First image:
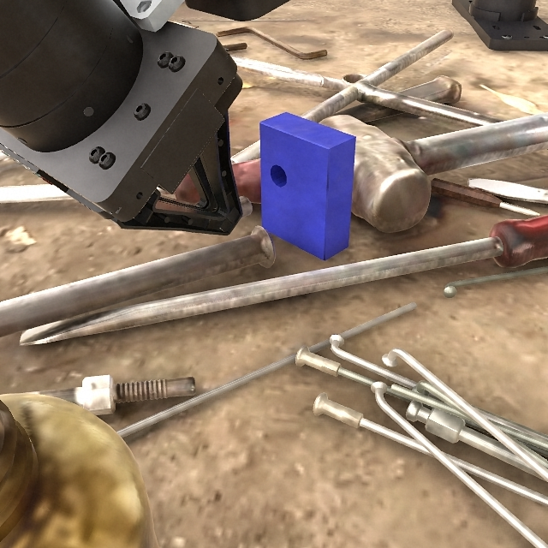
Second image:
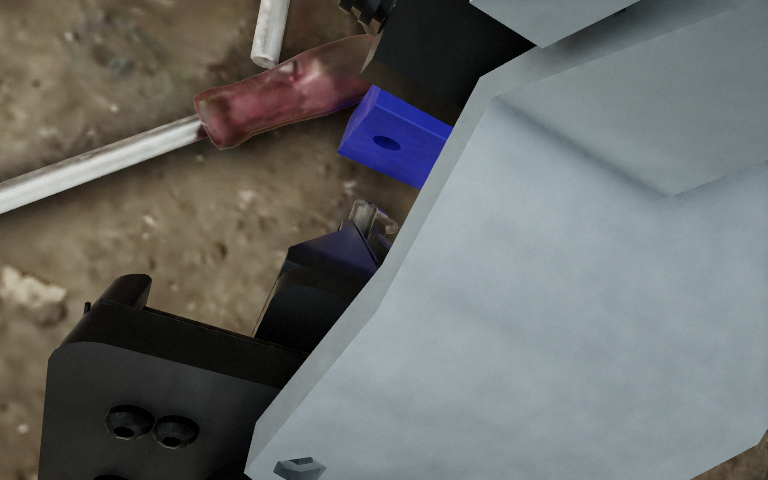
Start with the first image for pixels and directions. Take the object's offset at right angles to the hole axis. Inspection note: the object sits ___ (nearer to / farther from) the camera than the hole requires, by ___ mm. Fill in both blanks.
Farther from, 2 mm
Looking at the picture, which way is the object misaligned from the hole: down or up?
Down
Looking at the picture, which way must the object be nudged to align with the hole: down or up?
Up
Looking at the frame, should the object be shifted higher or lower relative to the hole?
Higher
